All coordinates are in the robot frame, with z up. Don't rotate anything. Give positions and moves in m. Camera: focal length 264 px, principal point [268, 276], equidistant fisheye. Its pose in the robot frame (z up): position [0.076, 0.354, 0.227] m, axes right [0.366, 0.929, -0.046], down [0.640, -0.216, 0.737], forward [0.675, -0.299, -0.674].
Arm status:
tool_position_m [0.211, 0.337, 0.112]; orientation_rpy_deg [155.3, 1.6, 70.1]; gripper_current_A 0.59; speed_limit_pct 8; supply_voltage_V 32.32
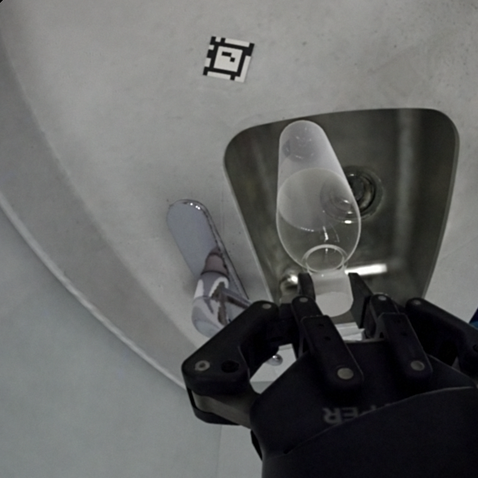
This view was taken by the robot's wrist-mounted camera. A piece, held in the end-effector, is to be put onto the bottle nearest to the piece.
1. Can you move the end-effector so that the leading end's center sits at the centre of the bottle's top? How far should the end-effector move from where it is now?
[0.000, 0.000, -0.018]
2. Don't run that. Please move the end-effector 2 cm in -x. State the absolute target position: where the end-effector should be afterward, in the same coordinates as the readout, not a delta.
[0.191, 0.337, 0.112]
